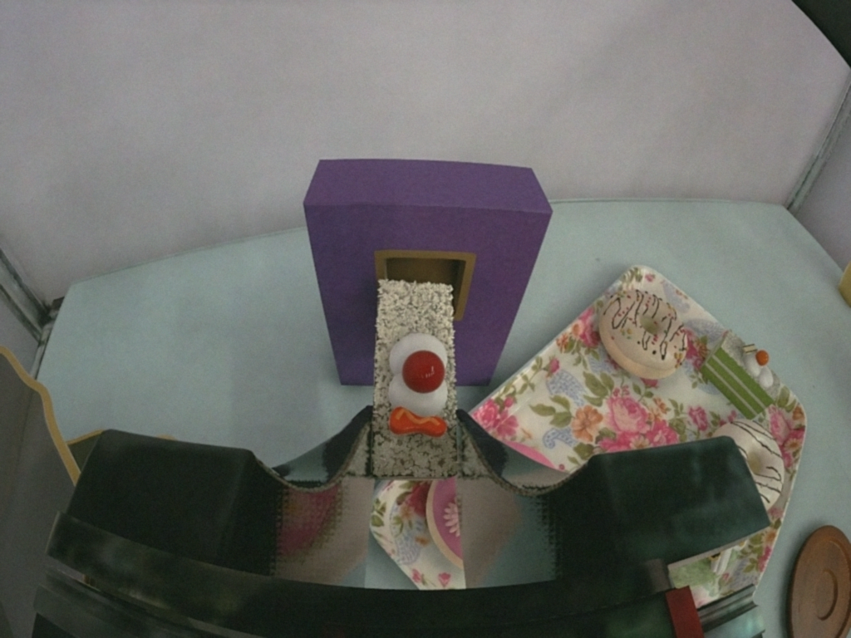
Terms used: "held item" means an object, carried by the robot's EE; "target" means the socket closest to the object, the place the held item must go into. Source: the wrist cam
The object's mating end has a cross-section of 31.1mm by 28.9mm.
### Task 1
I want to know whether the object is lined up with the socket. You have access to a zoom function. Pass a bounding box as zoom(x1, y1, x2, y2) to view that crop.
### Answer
zoom(280, 210, 600, 530)
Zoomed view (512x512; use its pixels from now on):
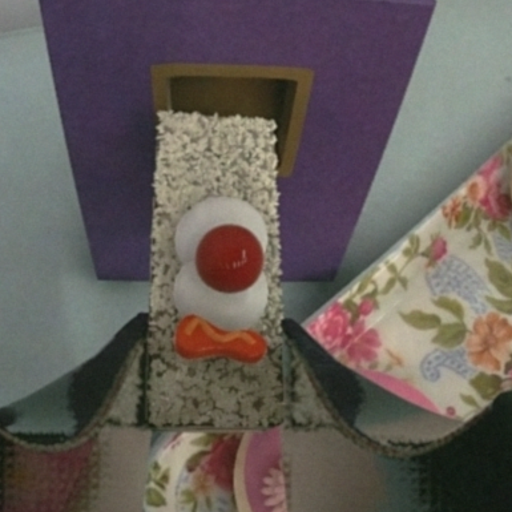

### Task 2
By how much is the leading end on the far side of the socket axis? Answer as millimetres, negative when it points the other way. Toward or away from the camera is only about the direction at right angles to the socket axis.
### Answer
-0.1

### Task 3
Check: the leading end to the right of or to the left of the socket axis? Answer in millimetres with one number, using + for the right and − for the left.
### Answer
-4.9

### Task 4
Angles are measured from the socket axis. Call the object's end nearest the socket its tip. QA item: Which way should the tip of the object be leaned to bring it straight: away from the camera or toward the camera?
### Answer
The tip should be leaned 12° away from the camera.

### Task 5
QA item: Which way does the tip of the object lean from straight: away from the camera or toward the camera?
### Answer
The tip leans 12° toward the camera.

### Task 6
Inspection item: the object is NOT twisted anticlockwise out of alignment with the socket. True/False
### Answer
True

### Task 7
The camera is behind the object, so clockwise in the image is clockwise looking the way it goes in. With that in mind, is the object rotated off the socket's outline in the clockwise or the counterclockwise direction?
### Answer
It's rotated off in the clockwise direction.

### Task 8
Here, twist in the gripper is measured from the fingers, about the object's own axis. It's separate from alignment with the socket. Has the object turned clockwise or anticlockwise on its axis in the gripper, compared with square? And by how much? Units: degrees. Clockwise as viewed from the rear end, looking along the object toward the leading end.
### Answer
Clockwise, 6°
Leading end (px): [210, 142]
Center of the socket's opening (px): [228, 125]
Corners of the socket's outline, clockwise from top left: [166, 75], [298, 78], [281, 168], [168, 166]
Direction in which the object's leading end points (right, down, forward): [-0.01, -0.89, 0.45]
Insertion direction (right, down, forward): [-0.03, -0.78, 0.63]
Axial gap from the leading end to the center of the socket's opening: 6.0 mm
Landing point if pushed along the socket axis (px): [210, 125]
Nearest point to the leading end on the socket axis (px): [229, 142]
